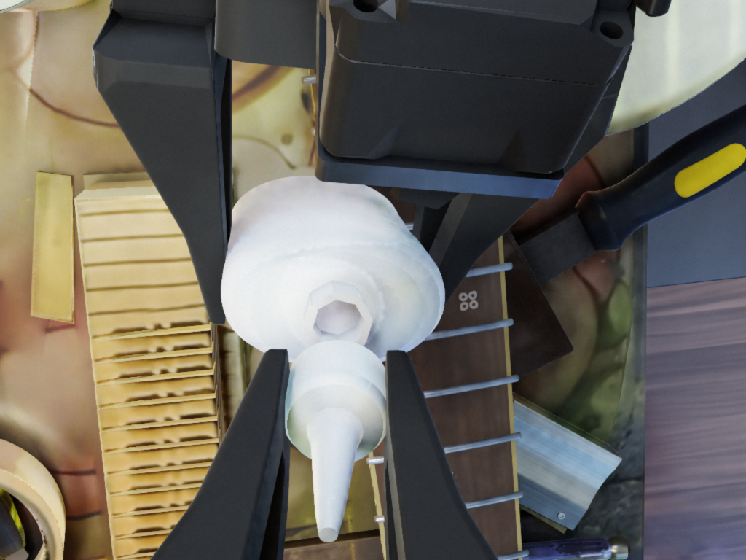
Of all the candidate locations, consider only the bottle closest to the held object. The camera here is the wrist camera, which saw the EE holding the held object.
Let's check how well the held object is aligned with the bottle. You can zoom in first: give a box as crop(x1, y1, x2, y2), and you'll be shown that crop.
crop(120, 140, 540, 560)
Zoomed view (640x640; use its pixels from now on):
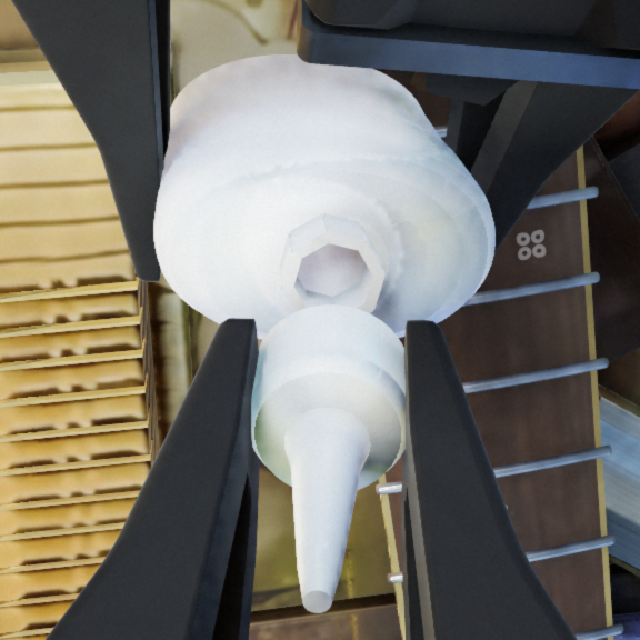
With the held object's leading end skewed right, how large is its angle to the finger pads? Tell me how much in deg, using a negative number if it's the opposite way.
0
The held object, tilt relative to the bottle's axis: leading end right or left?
Right
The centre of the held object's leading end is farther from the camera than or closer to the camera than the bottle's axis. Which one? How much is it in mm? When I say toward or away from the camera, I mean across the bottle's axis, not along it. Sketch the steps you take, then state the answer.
Leading end at x=331, y=372, bottle at x=333, y=280
Gap along the axis ≈ 19.6 mm
Pushed straight on, it lands at x=319, y=309
Its miss has a component of 24.6 px farther from the camera
Scale that way ≈ 7.89 px/mm
Offset = 24.6 / 7.89 = 3.1 mm
Answer: Farther, 3.1 mm
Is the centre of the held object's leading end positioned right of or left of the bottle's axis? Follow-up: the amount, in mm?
Left, 2.5 mm
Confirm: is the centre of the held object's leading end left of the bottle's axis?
Yes
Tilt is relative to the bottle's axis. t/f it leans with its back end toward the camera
false
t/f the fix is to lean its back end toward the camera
true
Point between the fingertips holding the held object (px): x=331, y=351
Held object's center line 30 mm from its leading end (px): x=320, y=559
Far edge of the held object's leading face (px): x=348, y=436
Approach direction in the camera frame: [-0.12, -0.27, 0.96]
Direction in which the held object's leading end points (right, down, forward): [0.00, -0.42, 0.91]
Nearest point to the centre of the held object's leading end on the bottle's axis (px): x=348, y=340
